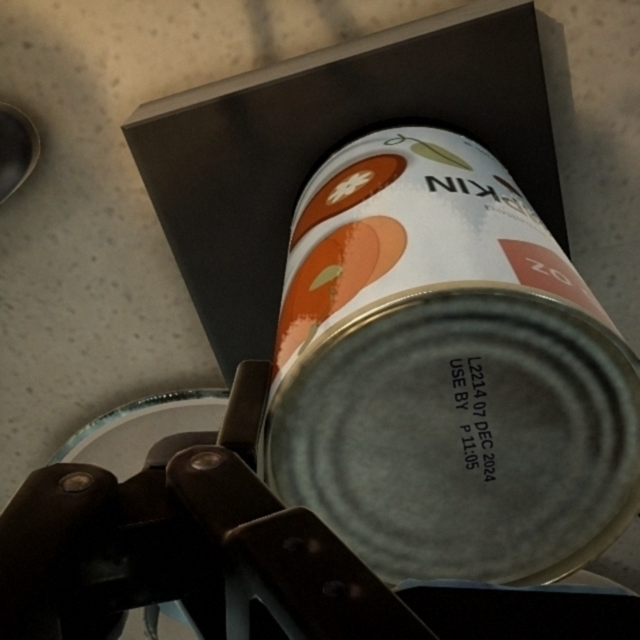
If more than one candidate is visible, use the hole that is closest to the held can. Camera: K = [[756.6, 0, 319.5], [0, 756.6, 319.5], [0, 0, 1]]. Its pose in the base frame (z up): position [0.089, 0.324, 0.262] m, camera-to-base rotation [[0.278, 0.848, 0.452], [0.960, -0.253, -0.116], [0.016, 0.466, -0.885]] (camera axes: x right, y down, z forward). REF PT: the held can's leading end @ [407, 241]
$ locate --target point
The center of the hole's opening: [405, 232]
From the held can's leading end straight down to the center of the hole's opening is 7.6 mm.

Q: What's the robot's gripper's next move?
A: It's lined up and straight, so slide it straight in.

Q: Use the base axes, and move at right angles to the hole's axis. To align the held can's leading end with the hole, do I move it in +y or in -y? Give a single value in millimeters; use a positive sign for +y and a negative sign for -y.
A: 0.2

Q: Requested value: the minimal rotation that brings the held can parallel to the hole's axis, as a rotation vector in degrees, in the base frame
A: [-2, 0, 0]

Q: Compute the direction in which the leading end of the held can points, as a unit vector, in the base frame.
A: [0.01, 0.03, -1.00]

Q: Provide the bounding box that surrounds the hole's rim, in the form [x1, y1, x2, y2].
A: [290, 116, 520, 332]

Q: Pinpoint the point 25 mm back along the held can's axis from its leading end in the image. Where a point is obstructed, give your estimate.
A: [414, 273]

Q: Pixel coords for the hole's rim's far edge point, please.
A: [435, 327]

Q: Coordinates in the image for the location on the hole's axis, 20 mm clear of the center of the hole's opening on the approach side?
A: [412, 256]

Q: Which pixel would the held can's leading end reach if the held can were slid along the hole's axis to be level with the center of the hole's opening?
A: [404, 232]

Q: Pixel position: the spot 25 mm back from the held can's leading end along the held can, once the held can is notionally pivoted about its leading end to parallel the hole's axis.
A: [417, 273]

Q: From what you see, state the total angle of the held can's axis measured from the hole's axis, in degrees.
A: 2
